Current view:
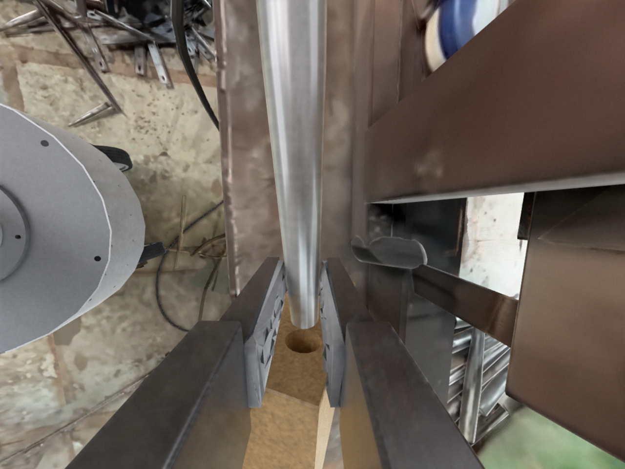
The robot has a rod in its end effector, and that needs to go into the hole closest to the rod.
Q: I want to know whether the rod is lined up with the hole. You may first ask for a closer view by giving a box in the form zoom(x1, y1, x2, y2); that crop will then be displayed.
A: zoom(190, 190, 400, 400)
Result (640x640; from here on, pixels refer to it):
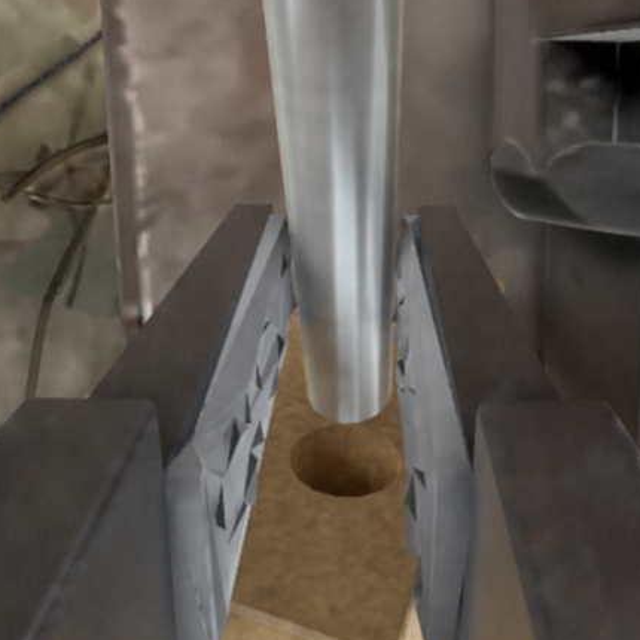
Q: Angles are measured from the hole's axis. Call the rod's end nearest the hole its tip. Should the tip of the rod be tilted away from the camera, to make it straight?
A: No
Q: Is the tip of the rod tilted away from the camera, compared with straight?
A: Yes
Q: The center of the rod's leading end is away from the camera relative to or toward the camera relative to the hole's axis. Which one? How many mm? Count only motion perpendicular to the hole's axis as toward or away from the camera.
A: toward, 0.5 mm
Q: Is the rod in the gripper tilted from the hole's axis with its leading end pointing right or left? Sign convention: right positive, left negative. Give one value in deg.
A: 4.6
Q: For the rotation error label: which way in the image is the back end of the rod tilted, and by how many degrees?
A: Left, 4.6°
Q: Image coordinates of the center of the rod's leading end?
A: [350, 396]
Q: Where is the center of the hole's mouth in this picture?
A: [345, 457]
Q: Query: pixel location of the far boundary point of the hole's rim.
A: [347, 424]
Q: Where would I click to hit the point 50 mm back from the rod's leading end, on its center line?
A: [334, 26]
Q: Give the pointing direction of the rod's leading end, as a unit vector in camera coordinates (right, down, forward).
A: [0.02, 0.92, 0.40]
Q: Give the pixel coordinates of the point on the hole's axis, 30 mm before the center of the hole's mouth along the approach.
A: [360, 243]
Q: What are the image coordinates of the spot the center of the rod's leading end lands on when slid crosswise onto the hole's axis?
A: [349, 394]
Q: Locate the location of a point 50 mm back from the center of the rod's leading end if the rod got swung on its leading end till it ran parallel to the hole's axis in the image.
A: [375, 17]
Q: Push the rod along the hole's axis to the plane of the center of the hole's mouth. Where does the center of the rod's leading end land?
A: [345, 460]
